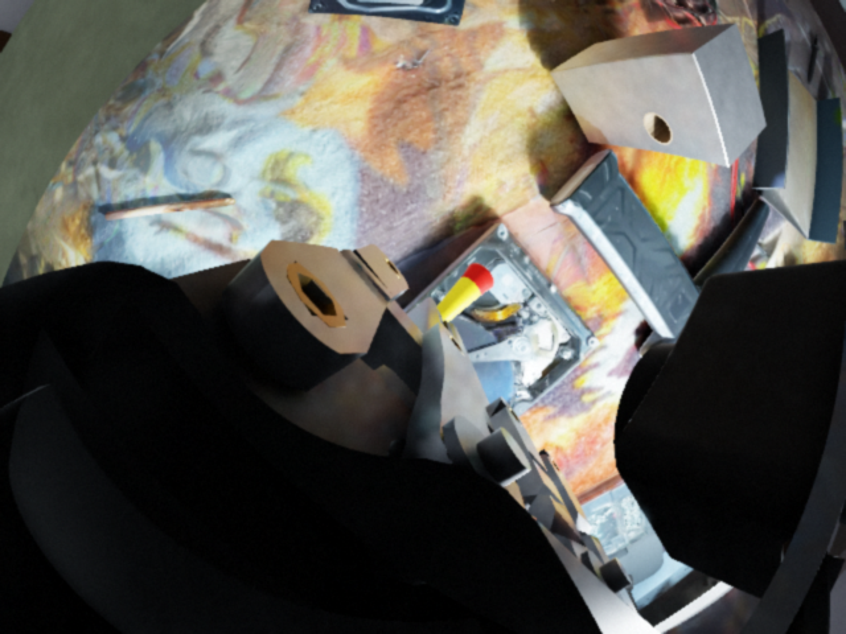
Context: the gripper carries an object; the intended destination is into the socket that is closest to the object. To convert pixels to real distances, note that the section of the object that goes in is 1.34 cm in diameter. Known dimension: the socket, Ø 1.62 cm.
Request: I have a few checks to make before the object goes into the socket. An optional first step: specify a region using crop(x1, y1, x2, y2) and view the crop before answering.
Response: crop(360, 70, 740, 450)
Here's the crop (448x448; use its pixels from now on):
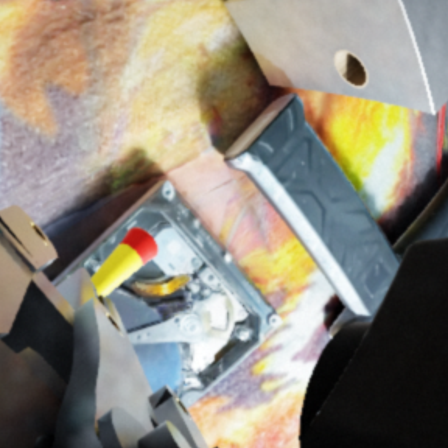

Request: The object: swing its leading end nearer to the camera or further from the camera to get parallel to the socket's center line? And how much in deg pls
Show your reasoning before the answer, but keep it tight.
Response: If it were straight, the object would be seen about 86° from end-on
It's seen about 60° from end-on
Its back end leans 86 - 60 = 26° nearer to the camera, so its leading end points further from the camera
Answer: Nearer, 26 degrees

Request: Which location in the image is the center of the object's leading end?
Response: (145, 239)

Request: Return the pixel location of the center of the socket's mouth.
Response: (351, 69)

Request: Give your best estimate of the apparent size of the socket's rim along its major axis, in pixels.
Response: 39 px

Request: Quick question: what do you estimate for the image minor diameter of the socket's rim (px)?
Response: 22 px

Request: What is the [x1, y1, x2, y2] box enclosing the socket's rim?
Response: [336, 52, 366, 86]

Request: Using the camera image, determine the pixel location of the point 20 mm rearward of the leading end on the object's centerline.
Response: (109, 276)

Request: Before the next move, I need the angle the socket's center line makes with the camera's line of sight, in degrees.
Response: 51 degrees

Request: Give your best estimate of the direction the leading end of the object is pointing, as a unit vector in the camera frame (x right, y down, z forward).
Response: [0.68, -0.66, 0.31]

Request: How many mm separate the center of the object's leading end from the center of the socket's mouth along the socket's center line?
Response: 116.3 mm

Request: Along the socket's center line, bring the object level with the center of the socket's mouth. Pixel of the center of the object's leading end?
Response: (351, 70)

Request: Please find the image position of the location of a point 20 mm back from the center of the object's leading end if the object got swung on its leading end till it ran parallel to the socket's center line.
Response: (102, 275)
